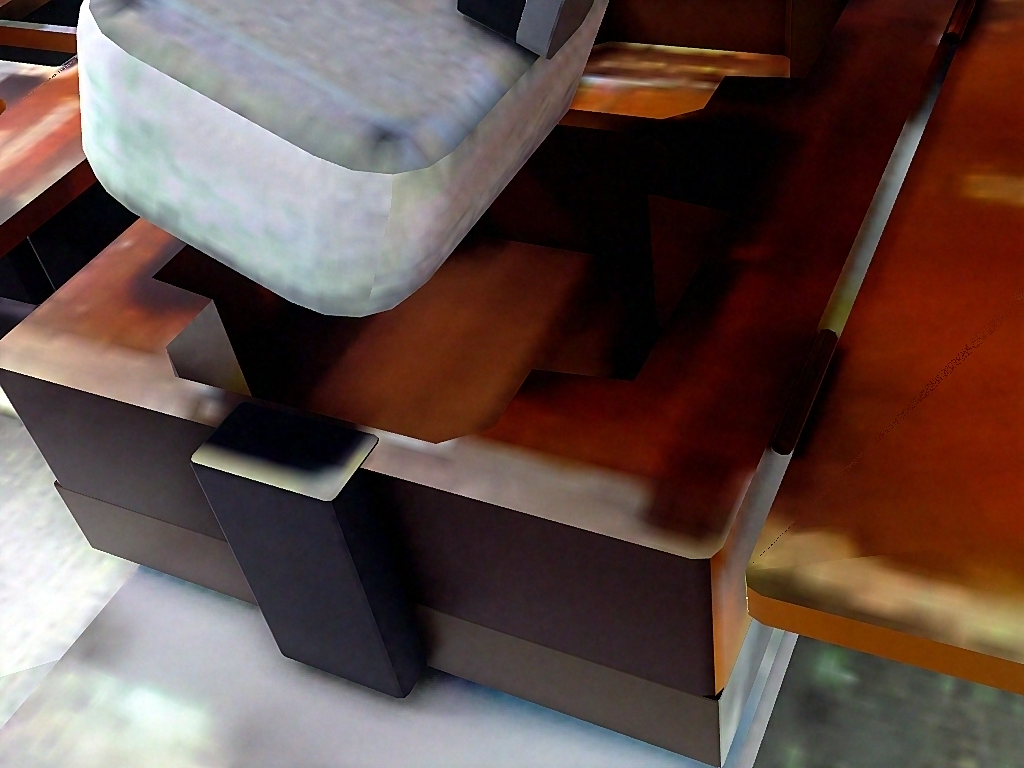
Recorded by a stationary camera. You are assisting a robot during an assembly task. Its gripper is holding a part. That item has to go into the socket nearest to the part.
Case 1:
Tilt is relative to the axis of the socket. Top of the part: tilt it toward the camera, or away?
Away
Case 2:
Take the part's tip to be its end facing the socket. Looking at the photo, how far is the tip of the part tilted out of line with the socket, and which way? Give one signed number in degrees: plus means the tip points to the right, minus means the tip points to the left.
-20°
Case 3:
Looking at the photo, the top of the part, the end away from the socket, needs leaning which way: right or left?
left
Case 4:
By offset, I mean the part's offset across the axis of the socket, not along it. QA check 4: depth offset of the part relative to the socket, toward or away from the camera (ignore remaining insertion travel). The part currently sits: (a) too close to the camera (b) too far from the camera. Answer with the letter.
b
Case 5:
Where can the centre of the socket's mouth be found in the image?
(433, 244)
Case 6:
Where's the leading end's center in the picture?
(349, 131)
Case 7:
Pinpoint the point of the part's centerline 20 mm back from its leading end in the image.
(367, 30)
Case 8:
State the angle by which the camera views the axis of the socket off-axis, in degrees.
56°
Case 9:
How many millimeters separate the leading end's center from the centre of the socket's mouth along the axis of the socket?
21 mm
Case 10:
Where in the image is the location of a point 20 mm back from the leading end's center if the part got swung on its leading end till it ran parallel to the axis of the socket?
(318, 16)
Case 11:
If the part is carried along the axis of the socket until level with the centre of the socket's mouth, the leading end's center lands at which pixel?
(377, 237)
